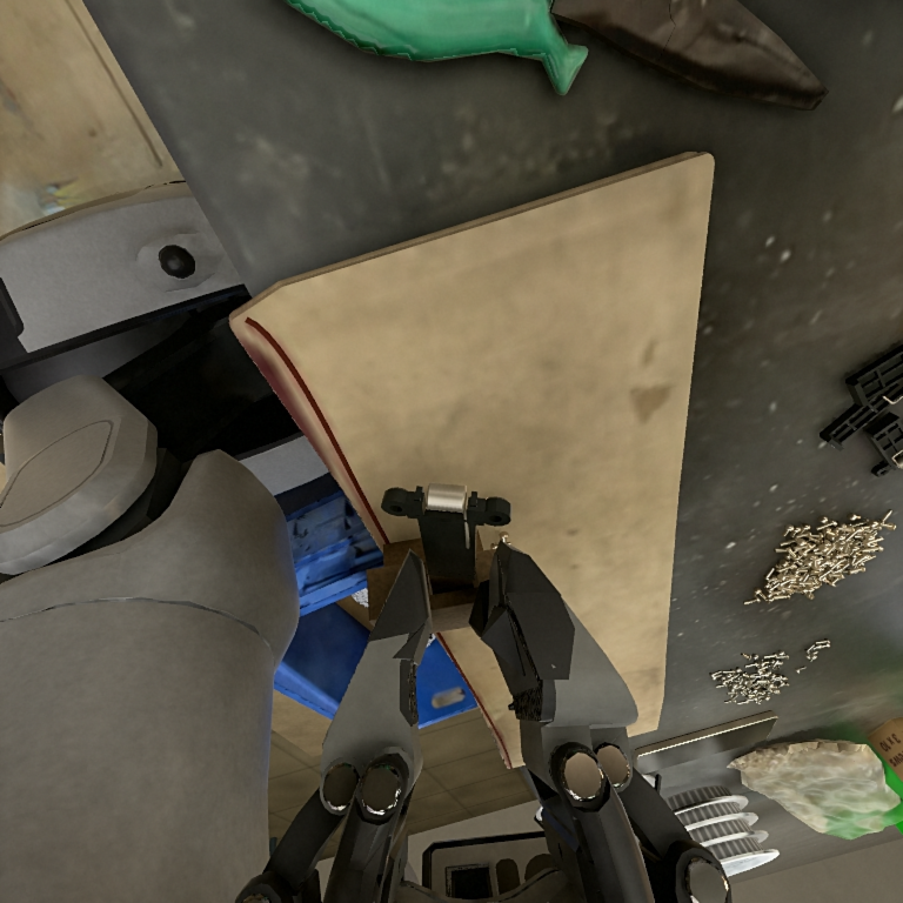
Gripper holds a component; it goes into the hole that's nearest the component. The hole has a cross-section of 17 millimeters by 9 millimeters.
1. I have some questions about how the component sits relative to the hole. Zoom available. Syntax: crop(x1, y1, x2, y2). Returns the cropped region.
crop(350, 470, 520, 640)
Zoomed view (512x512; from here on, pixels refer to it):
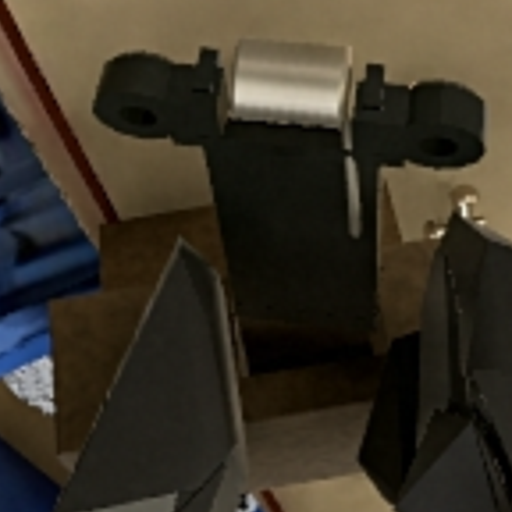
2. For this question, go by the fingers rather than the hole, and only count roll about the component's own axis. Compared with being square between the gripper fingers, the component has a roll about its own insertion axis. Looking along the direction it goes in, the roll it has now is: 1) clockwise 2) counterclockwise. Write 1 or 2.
1
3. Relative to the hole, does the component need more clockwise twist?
No.
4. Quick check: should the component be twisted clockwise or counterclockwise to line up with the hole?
counterclockwise
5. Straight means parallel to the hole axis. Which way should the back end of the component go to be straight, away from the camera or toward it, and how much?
Toward the camera, 5 degrees.
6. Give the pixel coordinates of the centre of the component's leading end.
(310, 299)
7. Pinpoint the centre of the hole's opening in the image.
(309, 325)
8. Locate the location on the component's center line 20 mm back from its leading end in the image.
(303, 218)
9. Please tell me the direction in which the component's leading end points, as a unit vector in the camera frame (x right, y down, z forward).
[0.03, 0.61, 0.79]
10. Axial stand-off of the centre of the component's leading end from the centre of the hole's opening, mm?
10 mm
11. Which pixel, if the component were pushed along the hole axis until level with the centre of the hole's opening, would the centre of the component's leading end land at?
(312, 325)
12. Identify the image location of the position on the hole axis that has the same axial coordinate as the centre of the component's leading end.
(307, 299)
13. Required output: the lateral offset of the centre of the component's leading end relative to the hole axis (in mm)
0 mm
